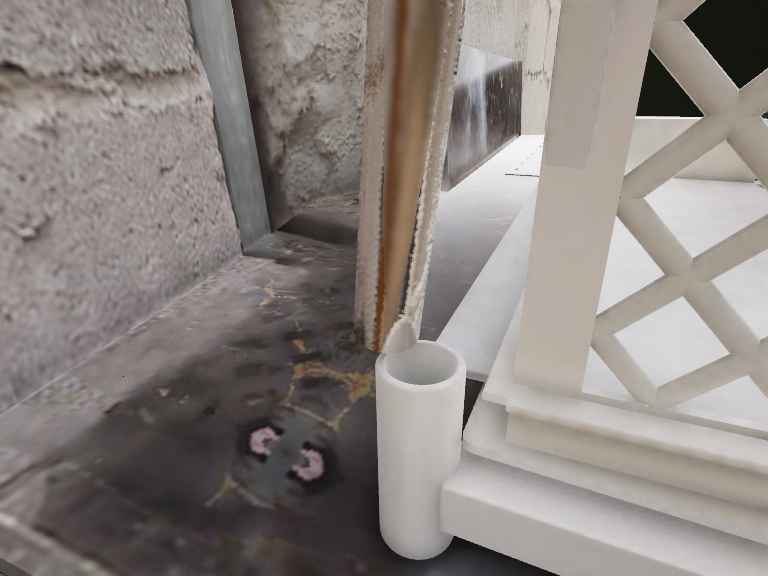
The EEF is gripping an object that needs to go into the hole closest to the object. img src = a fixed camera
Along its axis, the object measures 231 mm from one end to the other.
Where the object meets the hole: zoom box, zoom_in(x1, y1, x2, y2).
zoom_in(230, 140, 580, 490)
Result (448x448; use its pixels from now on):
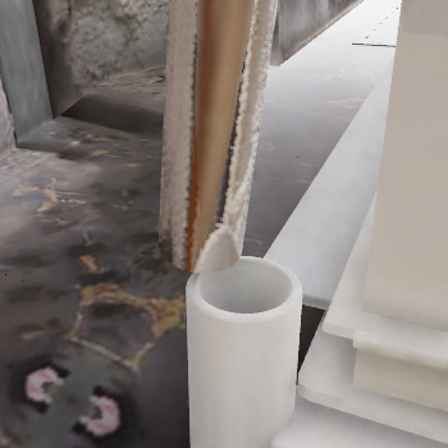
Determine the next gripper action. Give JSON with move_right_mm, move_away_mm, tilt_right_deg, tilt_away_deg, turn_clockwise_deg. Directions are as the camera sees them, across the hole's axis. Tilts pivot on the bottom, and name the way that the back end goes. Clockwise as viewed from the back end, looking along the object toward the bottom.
{"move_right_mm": 7.9, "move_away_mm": -7.9, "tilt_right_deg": -5, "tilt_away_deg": 8, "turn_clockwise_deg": 0}
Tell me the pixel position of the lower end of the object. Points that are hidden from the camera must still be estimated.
[200, 245]
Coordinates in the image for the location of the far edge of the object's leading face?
[202, 221]
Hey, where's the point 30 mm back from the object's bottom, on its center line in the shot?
[214, 96]
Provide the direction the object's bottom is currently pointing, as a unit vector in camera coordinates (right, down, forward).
[-0.07, 0.84, 0.54]
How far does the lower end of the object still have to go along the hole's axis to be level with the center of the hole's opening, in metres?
0.0032 m
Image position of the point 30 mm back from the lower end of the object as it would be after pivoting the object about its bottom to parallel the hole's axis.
[198, 86]
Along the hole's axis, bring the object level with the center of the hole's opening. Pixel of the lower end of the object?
[200, 260]
